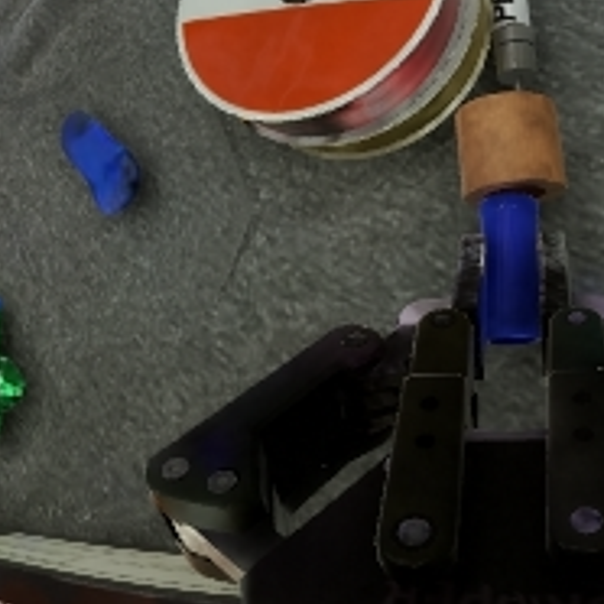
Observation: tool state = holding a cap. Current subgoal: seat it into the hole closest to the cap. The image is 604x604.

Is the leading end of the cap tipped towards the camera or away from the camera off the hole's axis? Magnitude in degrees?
5° away

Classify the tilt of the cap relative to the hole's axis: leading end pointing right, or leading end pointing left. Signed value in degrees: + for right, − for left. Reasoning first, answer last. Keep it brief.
Leading end at [508, 202]
30 mm back along its center line: [512, 304]
If it were straight, that would be at [519, 305]
The difference has a component of 7.4 px left
At about 3.58 px/mm, that's 7.4 / 3.58 = 2.1 mm
Its tail end leans asin(2.1 / 30) = 4° that way, so its leading end points right
Final answer: 4
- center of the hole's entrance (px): [515, 194]
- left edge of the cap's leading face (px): [479, 203]
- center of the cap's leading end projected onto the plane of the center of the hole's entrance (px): [508, 197]
